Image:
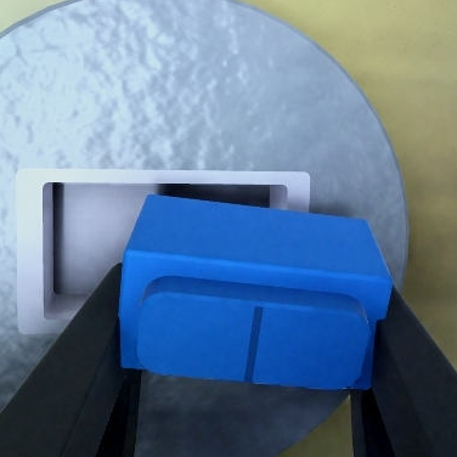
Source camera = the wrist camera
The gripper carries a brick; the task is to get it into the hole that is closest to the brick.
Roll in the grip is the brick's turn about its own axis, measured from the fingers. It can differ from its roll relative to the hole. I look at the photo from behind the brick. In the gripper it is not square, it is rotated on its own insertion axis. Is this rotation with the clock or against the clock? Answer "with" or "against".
with

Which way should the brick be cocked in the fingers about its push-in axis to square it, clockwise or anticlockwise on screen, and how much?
anticlockwise, 6°

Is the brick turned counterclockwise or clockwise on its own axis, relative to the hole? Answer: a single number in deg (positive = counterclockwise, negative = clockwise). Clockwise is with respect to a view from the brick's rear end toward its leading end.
-5

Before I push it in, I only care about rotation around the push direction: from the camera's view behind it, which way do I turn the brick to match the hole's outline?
Counterclockwise

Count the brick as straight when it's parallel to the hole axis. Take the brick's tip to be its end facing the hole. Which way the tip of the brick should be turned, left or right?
It should be turned to the left.

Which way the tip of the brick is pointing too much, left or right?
It points too much to the right.

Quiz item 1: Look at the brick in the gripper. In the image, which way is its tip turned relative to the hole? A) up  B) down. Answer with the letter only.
A

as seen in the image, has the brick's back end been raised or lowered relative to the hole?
it's been lowered.

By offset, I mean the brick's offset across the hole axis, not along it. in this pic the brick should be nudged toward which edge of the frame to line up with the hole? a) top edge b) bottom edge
b

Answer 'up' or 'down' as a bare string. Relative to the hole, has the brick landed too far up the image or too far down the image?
up
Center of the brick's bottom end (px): (252, 256)
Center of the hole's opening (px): (169, 250)
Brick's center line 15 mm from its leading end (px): (252, 307)
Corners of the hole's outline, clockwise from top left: (42, 182), (287, 184), (283, 312), (43, 320)
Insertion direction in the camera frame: [-0.23, -0.13, 0.96]
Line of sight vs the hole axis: 12 degrees
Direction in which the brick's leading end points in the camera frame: [-0.07, -0.33, 0.94]

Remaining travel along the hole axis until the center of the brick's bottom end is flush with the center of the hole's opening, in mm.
Hard to tell when looking along the axis: probably 2 to 14 mm. A side view would help.
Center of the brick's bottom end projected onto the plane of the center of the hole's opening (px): (241, 243)
